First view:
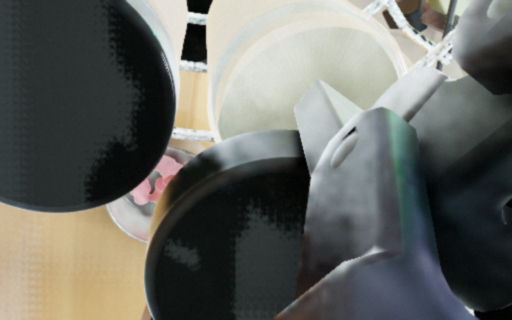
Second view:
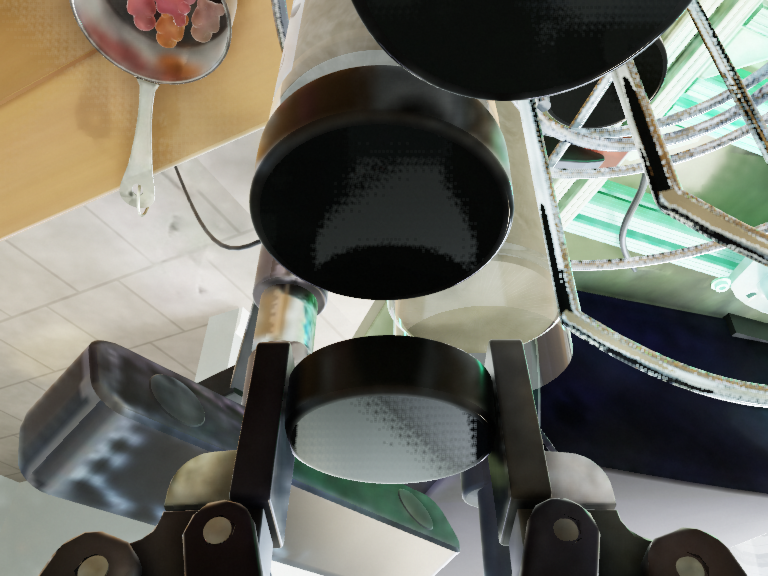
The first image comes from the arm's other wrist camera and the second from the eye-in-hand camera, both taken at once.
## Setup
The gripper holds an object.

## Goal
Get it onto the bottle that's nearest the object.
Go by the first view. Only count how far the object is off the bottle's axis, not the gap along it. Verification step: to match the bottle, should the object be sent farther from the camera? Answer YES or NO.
NO

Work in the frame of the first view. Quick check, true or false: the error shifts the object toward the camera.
False

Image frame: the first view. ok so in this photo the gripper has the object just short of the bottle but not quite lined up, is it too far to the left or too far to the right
too far to the left
